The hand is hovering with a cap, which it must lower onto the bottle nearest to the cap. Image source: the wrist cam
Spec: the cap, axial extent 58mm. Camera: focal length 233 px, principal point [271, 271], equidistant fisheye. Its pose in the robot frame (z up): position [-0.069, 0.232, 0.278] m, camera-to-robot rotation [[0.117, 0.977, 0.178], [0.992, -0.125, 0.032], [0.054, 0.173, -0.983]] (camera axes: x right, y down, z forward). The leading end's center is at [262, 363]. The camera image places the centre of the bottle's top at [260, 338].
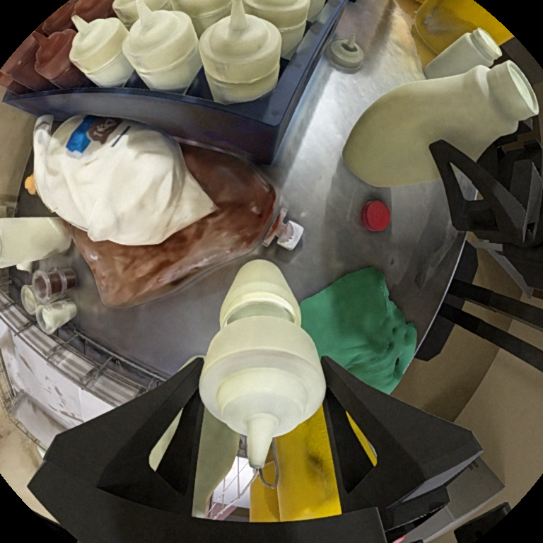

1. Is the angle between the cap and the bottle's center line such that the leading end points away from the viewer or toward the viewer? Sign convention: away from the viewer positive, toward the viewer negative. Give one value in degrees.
-7.3

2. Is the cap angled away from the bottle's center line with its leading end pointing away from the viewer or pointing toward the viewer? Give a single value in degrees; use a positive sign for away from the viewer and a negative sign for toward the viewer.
-7.3

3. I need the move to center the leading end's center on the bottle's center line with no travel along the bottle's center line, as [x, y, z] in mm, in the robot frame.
[-0.2, -0.4, 0.0]

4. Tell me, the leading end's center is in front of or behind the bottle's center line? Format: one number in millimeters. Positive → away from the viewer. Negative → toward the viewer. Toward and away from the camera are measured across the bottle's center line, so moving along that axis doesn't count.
0.1

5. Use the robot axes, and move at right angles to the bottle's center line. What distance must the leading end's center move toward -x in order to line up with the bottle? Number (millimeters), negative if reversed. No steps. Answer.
0.2

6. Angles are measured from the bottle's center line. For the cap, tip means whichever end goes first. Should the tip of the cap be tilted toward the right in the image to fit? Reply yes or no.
no

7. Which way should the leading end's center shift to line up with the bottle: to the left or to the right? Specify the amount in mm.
Left, 0.5 mm

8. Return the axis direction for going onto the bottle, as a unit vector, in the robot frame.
[0.00, 0.00, -1.00]

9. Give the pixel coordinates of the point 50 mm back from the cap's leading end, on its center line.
[262, 453]

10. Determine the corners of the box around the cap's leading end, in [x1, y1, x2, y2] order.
[208, 315, 317, 398]

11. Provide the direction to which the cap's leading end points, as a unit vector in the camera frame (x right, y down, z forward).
[-0.03, -0.30, 0.95]

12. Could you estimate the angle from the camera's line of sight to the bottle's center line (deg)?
26.5°

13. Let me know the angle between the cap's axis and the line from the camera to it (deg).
39.7°

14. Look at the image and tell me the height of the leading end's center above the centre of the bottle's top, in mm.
27.2 mm

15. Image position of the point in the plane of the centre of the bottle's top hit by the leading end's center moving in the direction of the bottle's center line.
[261, 338]

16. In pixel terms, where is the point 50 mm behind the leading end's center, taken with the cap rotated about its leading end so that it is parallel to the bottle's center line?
[266, 443]
